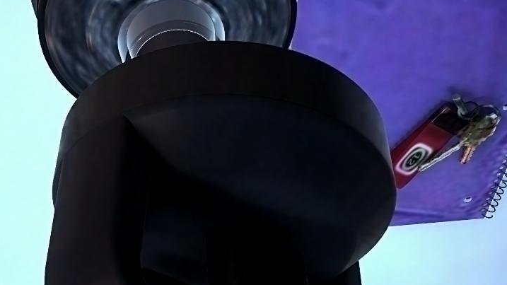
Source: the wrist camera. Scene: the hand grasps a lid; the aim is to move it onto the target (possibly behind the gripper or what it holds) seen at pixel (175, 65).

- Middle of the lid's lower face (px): [221, 159]
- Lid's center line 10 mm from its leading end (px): [221, 194]
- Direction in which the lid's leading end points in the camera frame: [0.04, -0.75, 0.66]
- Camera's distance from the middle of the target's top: 19.0 cm
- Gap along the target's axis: 38.0 mm
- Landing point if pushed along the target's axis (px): [200, 63]

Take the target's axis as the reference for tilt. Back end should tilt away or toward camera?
toward

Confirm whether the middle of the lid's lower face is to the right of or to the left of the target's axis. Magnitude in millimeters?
6.8 mm right

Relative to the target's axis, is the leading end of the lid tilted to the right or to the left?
Right

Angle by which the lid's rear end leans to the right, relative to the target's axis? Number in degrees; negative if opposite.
-9.5
